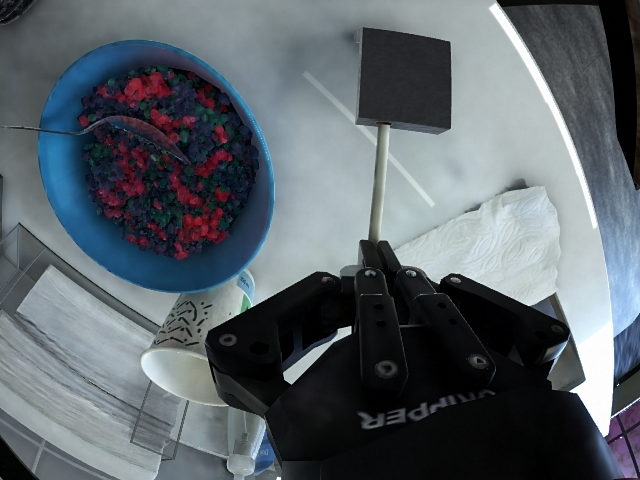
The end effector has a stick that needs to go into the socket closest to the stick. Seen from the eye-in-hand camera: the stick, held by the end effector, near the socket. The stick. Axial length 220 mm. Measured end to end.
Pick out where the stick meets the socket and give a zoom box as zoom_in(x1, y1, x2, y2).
zoom_in(350, 90, 450, 190)
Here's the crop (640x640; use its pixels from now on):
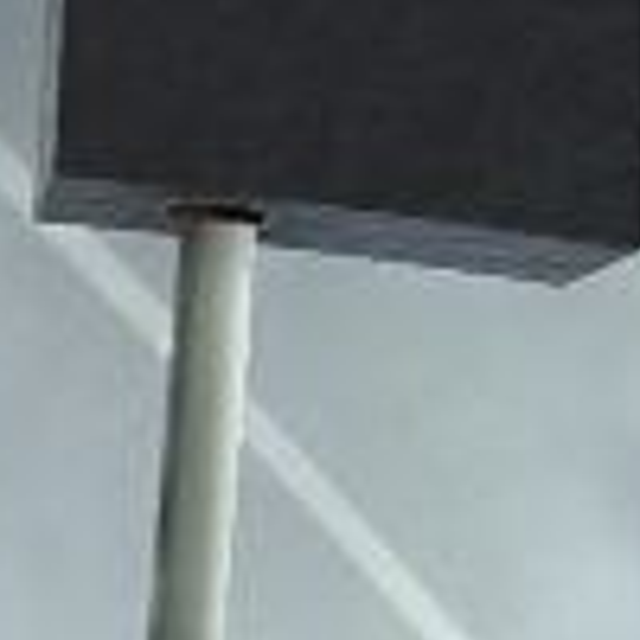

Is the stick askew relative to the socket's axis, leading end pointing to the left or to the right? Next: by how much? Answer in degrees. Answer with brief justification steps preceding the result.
Leading end at (217, 217)
20 mm back along its center line: (198, 473)
If it were straight, that would be at (201, 475)
The difference has a component of 3.8 px to the left
At about 13.07 px/mm, that's 3.8 / 13.07 = 0.3 mm
Its tail end leans asin(0.3 / 20) = 1° that way, so its leading end points to the right
=> Right, 1 deg

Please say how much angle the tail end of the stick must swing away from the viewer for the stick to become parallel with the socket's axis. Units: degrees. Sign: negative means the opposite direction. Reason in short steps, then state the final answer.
If it were straight, the stick would be seen about 77° from end-on
It's seen about 91° from end-on
Its tail end leans 91 - 77 = 14° away from the viewer, so its leading end points toward the viewer
=> -14
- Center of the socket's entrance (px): (215, 215)
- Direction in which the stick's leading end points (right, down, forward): [0.03, -0.92, -0.40]
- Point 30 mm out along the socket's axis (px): (190, 599)

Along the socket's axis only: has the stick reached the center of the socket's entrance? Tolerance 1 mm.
Yes
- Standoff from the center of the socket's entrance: 0.6 mm
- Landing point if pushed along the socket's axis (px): (217, 210)
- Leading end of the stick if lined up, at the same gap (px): (215, 222)
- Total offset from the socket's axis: 1.8 mm
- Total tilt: 14 deg
